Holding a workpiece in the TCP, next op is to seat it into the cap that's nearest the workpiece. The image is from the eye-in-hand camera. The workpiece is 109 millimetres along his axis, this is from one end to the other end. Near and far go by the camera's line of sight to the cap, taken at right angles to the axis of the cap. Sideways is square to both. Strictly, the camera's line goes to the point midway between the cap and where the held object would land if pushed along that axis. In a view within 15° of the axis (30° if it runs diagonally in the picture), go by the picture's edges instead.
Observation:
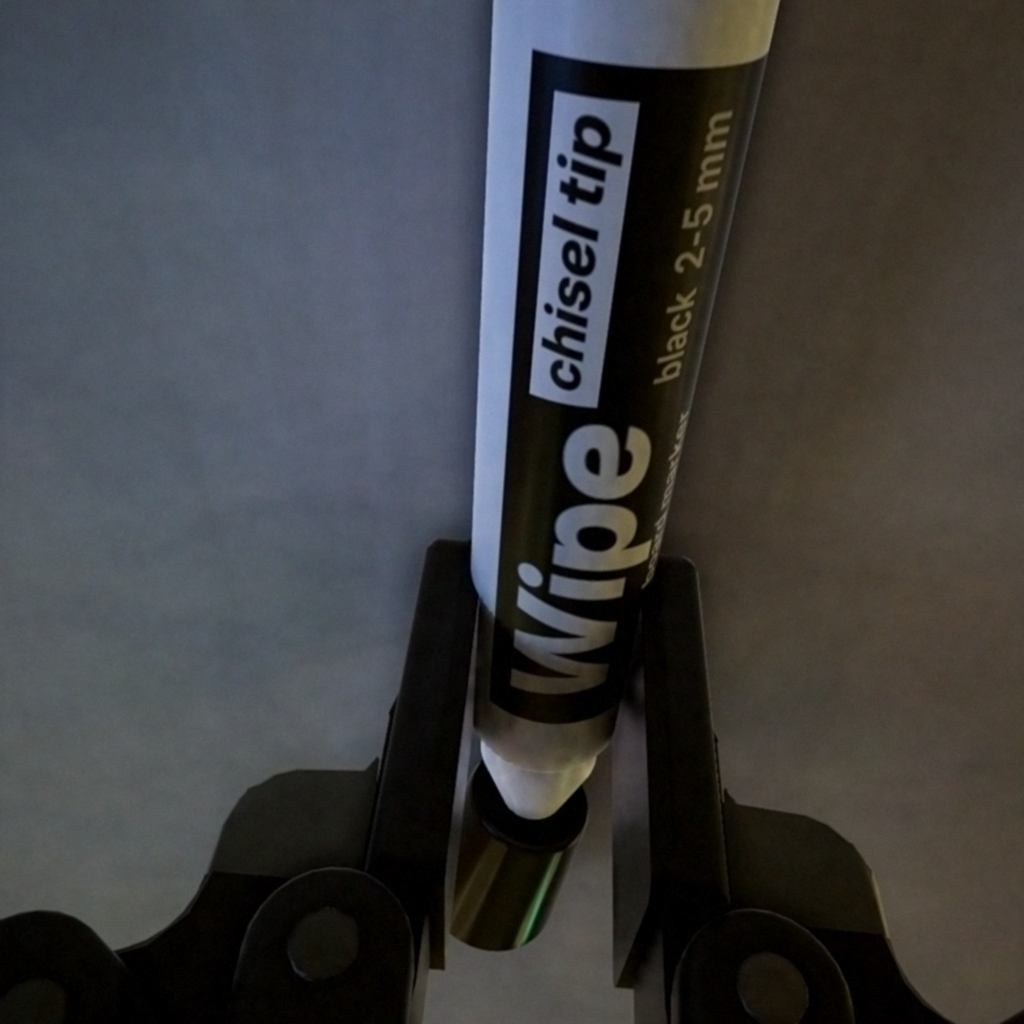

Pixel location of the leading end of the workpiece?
(533, 791)

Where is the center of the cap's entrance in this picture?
(530, 795)

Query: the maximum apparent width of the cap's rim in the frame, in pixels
111 px

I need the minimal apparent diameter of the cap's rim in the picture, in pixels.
88 px

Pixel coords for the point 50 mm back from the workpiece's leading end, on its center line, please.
(571, 492)

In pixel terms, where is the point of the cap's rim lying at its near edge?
(510, 838)

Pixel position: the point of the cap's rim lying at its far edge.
(548, 756)

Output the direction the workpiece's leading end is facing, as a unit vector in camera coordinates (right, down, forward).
[-0.06, 0.77, 0.63]

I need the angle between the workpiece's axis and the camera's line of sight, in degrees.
33.5°

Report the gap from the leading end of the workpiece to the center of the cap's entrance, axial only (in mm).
1.8 mm

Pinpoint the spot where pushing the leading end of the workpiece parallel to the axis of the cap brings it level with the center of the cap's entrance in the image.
(529, 799)

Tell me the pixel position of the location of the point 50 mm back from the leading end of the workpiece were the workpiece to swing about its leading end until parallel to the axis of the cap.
(671, 490)

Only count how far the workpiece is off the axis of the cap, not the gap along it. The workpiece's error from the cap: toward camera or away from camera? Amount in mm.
Toward camera, 0.7 mm.

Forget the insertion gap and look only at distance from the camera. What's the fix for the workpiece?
Move it away from the camera.

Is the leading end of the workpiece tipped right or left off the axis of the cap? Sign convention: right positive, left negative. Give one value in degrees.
9.8

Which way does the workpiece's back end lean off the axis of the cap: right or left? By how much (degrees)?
Left, 9.8°

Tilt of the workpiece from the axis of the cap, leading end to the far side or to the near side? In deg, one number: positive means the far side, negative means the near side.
7.1

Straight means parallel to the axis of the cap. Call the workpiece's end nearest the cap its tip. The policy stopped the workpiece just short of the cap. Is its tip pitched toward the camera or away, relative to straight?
Its tip is pitched away from the camera.
